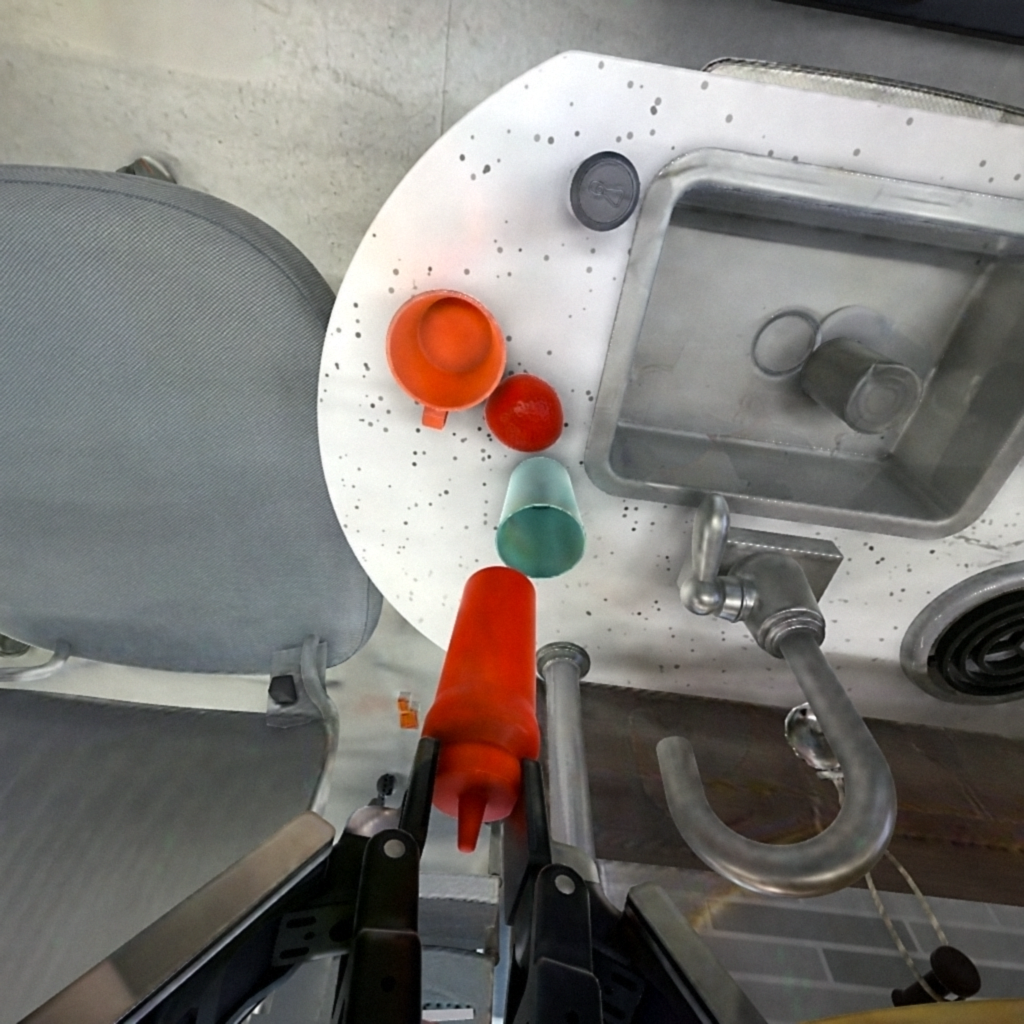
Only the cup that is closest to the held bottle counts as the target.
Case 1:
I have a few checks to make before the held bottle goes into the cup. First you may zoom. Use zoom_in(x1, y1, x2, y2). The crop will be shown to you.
zoom_in(180, 280, 780, 880)
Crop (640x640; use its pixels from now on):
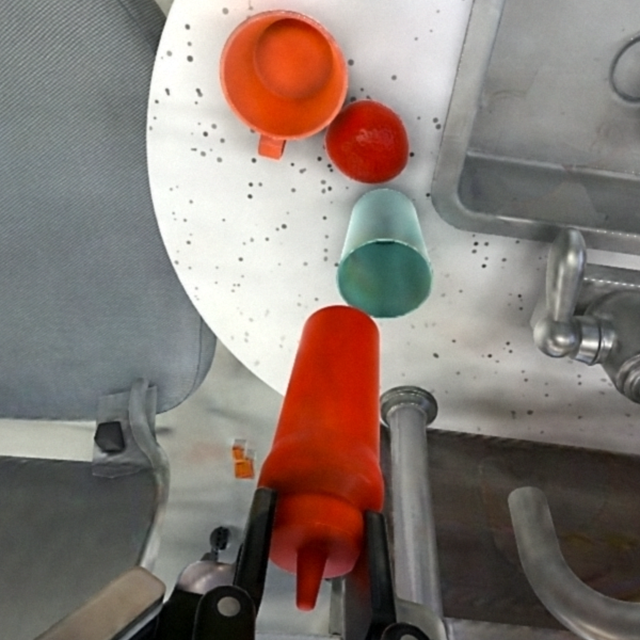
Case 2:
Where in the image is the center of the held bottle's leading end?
(341, 333)
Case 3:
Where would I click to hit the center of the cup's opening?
(384, 280)
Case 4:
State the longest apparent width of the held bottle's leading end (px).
77 px
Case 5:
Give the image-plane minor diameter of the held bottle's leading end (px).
59 px
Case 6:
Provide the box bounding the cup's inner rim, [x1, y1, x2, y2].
[338, 241, 431, 317]
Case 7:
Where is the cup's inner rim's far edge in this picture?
(382, 317)
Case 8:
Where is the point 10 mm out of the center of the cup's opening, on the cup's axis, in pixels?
(384, 292)
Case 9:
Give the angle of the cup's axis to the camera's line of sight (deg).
34°
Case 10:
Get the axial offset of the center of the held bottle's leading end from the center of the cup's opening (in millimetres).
56 mm
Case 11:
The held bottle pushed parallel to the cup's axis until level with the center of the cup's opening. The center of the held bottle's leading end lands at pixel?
(347, 259)
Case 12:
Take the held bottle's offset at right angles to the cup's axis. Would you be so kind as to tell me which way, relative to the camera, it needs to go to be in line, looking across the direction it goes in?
Away from the camera
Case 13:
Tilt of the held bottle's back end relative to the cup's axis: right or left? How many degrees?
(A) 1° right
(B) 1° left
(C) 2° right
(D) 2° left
D
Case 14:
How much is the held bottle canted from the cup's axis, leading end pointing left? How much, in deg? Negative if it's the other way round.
-2
